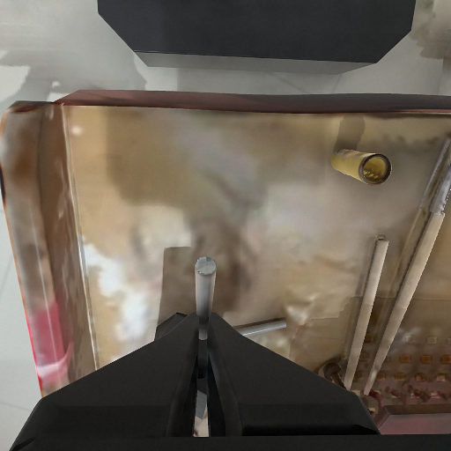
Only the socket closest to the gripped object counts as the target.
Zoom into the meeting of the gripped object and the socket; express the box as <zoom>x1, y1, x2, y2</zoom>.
<zoom>150, 290, 270, 410</zoom>
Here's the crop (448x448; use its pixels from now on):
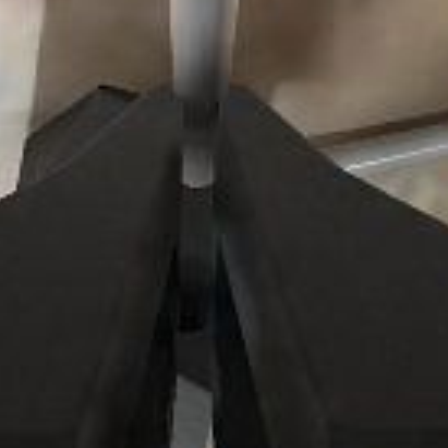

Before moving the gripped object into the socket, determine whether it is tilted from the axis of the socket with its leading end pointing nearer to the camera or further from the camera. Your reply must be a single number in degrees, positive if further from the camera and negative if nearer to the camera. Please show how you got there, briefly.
Leading end at [197, 165]
20 mm back along its center line: [201, 66]
If it were straight, that would be at [217, 53]
The difference has a component of 14.9 px nearer to the camera
At about 9.88 px/mm, that's 14.9 / 9.88 = 1.5 mm
Its back end leans asin(1.5 / 20) = 4° that way, so its leading end points further from the camera
=> 4

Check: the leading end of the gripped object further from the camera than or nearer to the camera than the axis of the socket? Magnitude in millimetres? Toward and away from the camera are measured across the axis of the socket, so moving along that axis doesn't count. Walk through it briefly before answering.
Leading end at [197, 165], socket at [184, 293]
Gap along the axis ≈ 20.0 mm
Pushed straight in, it lands at [181, 256]
Its miss has a component of 35.9 px further from the camera
Scale that way ≈ 9.1 px/mm
Offset = 35.9 / 9.1 = 3.9 mm
=> Further, 3.9 mm

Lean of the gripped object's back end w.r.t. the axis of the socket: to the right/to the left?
Left

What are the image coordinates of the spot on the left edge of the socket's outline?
[145, 286]

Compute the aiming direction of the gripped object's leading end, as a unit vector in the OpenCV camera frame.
[-0.06, 0.66, 0.75]

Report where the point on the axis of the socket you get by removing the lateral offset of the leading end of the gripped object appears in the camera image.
[201, 204]

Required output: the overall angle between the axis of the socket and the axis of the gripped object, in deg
5°
